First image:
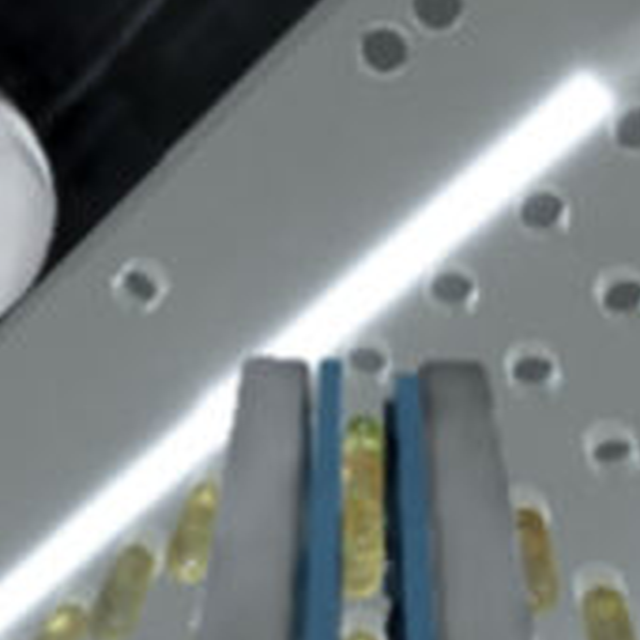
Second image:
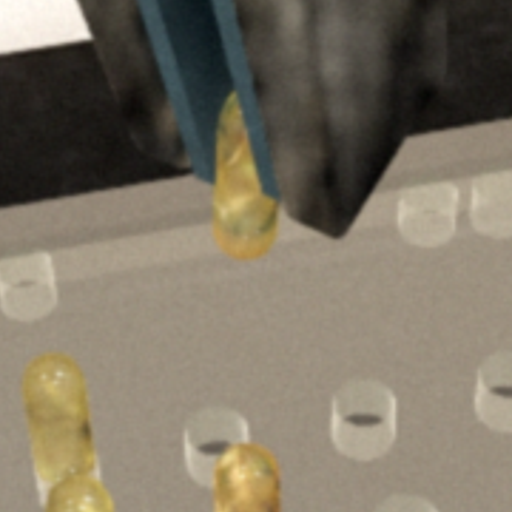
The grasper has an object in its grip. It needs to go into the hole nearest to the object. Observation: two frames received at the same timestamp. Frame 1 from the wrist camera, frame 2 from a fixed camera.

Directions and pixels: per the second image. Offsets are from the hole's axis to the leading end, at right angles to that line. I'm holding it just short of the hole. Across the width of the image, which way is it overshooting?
To the right.
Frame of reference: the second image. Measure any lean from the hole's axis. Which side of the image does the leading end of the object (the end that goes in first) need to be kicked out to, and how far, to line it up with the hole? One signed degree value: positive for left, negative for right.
-3°
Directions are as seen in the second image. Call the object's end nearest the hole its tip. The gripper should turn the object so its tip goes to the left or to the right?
So the tip goes to the right.
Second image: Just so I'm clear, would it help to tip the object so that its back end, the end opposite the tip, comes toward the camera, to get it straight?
No
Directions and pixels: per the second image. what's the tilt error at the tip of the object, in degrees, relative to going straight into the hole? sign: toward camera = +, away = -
-3°
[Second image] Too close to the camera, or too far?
Too far.
